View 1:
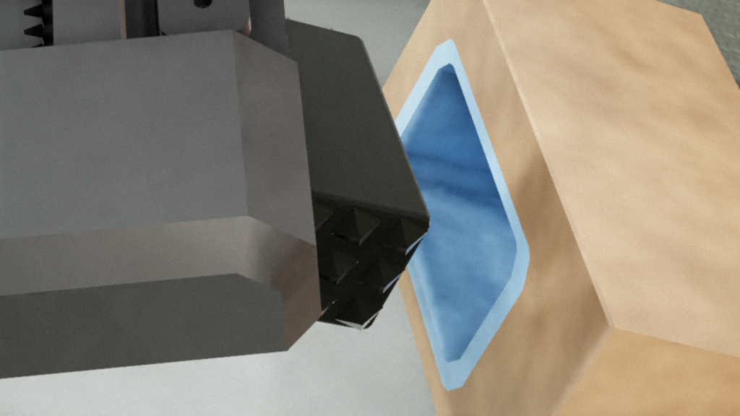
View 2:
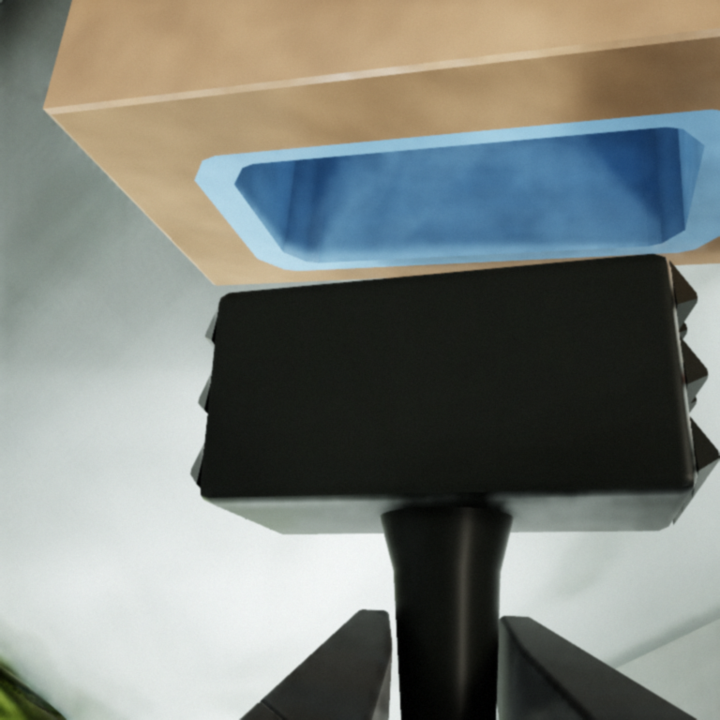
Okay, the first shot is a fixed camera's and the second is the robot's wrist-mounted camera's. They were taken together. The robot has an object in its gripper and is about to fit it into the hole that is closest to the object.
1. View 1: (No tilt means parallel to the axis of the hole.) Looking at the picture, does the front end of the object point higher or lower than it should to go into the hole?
higher
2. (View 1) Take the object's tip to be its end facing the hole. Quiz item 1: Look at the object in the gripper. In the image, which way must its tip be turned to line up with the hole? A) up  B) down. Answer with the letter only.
B
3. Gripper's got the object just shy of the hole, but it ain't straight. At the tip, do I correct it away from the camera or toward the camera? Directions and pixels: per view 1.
Toward
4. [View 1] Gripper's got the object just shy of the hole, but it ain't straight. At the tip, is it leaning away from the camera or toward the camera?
Away
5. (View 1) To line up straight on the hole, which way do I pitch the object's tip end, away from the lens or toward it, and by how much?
Toward the lens, 2.5°
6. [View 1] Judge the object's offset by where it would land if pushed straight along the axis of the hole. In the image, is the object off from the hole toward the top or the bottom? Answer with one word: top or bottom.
top
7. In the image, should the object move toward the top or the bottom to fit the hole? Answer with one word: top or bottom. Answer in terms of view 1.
bottom
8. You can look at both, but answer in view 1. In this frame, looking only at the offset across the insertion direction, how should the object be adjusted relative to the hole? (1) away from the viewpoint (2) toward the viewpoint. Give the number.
2
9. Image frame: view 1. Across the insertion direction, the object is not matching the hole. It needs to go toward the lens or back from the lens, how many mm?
Toward the lens, 1 mm.
